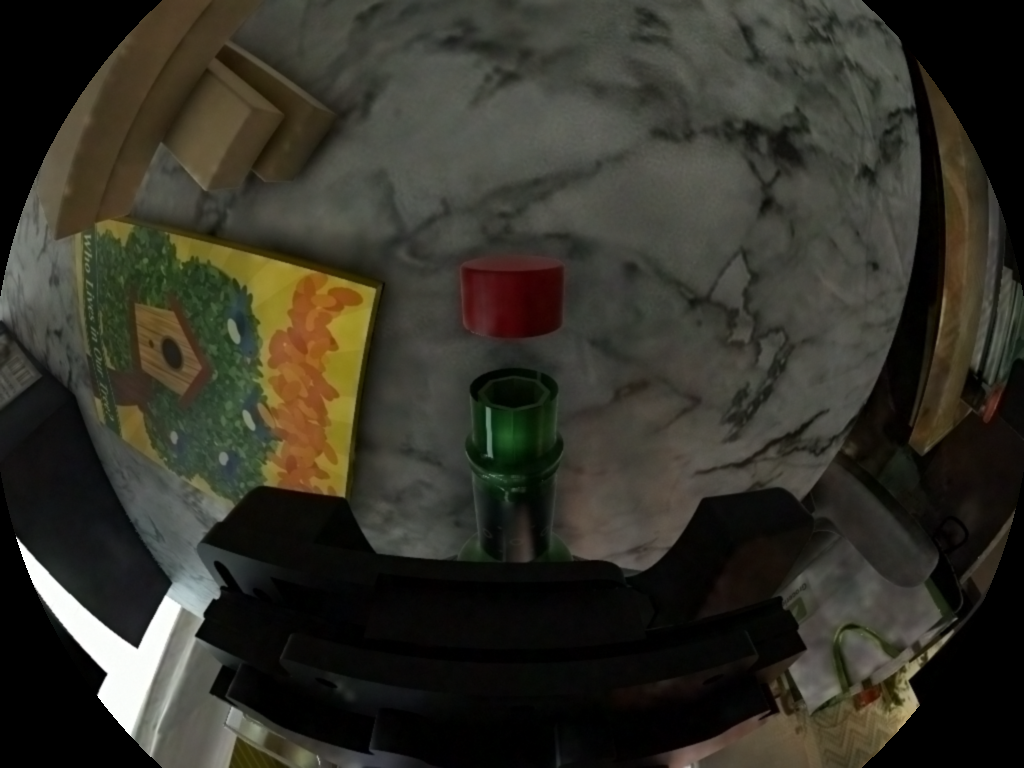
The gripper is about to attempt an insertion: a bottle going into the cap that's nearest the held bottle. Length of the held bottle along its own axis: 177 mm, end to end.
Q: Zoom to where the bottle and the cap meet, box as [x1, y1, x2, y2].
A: [330, 280, 750, 700]
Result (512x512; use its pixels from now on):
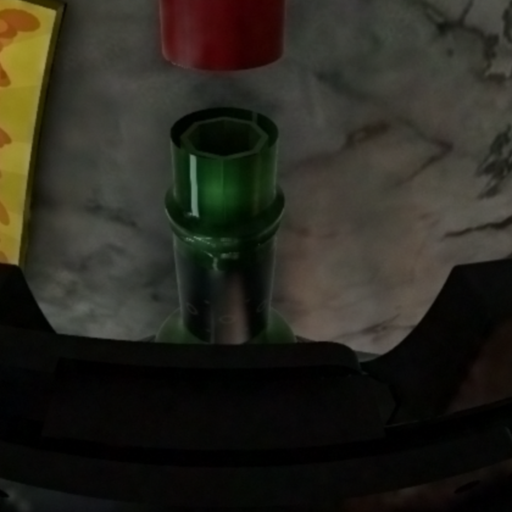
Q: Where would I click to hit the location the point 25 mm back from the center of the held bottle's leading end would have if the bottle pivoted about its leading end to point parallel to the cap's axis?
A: (225, 222)
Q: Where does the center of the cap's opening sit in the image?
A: (223, 49)
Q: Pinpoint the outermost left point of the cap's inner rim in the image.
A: (164, 50)
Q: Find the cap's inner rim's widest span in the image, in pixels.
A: 118
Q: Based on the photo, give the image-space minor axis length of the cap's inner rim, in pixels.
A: 38
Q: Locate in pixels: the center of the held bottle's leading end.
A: (224, 130)
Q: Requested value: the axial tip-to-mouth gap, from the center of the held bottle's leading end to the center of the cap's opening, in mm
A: 17.0
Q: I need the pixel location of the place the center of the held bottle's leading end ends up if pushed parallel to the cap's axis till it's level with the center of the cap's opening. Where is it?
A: (223, 52)
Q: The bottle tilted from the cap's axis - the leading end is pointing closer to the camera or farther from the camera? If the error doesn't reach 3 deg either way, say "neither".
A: neither
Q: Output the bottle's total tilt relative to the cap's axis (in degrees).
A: 1
